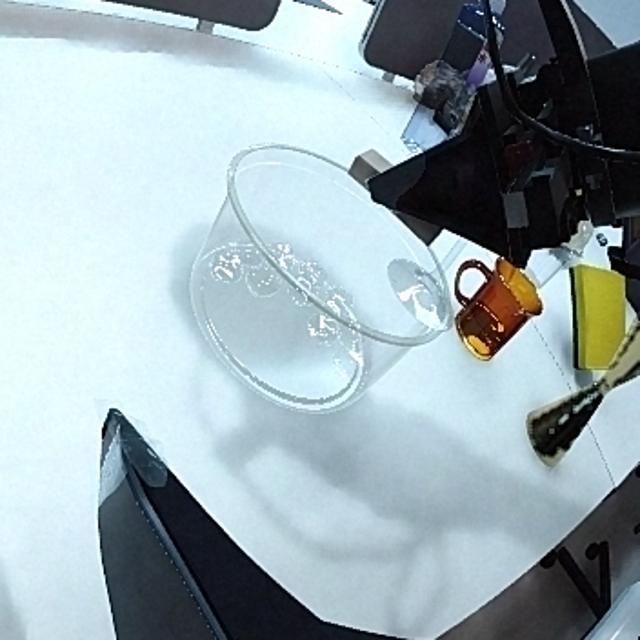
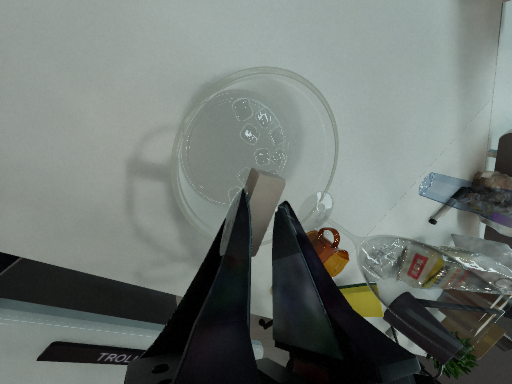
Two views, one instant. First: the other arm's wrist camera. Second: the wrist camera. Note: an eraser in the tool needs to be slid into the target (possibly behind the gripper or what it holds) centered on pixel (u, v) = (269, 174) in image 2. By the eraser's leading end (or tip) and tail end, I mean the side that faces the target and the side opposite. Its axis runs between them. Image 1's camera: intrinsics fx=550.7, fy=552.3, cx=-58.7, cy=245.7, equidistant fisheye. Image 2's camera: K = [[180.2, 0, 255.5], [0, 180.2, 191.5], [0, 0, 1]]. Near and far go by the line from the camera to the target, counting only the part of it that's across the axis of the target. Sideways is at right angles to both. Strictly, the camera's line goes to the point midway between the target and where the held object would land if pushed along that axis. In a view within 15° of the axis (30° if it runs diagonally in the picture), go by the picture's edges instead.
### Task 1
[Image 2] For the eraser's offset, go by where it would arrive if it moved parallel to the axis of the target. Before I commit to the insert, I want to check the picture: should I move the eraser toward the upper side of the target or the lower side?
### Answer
Move it toward the upper side in the picture.
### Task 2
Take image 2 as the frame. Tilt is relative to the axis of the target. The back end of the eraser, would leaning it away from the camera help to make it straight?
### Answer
Yes
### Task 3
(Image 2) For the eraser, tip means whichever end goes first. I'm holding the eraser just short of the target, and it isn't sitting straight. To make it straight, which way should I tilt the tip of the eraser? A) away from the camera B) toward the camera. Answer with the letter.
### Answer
B
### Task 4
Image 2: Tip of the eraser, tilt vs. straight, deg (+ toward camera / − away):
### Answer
-4°
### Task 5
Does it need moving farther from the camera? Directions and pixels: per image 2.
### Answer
Yes.
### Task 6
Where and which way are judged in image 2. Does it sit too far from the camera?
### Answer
No.
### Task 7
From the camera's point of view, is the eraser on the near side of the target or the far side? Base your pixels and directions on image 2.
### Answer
The near side.
